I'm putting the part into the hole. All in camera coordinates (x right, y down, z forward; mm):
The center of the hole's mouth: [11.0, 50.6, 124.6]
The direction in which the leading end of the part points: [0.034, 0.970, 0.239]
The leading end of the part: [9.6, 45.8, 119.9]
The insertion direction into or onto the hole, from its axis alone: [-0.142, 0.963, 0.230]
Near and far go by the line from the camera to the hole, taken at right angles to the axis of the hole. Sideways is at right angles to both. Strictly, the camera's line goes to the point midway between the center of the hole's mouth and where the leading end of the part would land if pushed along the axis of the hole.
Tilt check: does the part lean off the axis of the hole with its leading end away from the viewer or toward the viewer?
Away
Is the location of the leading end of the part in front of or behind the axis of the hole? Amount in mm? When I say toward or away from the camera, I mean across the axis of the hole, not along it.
3.8 mm in front
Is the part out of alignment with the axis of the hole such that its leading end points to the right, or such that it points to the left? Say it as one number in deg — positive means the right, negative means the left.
10
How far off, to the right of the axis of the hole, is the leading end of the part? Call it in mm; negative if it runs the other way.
-1.5
